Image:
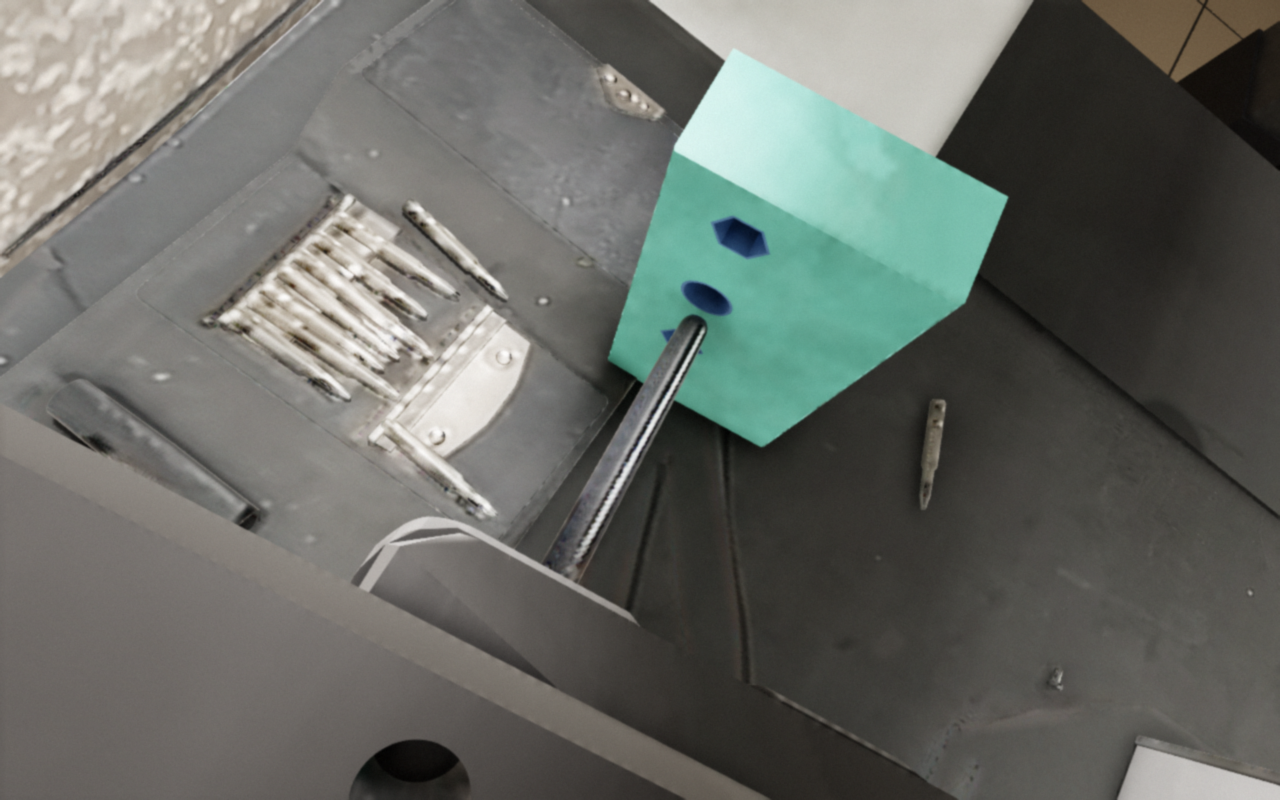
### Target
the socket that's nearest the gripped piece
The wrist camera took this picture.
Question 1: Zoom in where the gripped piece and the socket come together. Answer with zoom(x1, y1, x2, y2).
zoom(570, 220, 840, 490)
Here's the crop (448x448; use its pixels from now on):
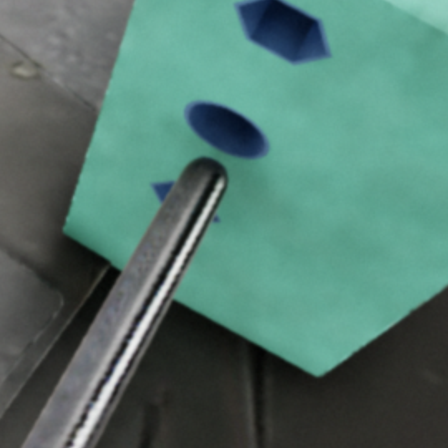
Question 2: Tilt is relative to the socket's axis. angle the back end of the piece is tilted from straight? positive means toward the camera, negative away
-4°
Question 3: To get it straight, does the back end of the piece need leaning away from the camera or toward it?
Toward the camera
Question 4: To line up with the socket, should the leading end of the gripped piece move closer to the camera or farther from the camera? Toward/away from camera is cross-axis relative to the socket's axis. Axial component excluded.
closer
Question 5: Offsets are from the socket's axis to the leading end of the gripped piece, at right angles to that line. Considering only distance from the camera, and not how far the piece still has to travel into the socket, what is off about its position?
It is too far from the camera
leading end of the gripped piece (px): [215, 161]
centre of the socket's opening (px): [226, 130]
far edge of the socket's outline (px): [217, 147]
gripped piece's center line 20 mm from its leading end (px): [131, 314]
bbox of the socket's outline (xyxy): [188, 103, 264, 156]
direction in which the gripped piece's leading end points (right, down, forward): [0.47, -0.85, 0.25]
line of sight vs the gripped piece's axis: 68°
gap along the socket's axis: 1.8 mm
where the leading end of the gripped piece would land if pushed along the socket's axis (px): [222, 147]
